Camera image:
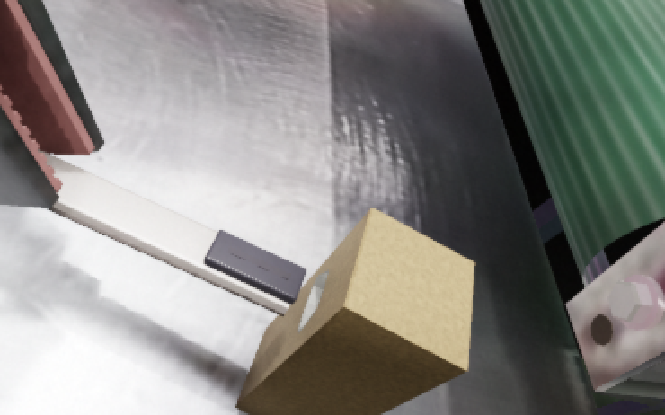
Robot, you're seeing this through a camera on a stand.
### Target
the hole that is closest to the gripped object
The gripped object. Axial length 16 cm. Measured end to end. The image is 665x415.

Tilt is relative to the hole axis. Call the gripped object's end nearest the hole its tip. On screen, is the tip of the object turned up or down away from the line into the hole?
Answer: up
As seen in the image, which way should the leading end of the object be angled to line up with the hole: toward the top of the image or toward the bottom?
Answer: bottom
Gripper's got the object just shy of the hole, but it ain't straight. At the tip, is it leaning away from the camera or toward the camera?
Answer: Toward
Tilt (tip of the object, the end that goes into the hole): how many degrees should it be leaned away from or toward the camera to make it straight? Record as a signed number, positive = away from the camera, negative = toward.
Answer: 3.1°
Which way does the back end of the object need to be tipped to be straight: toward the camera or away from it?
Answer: The back end needs to be tipped toward the camera.
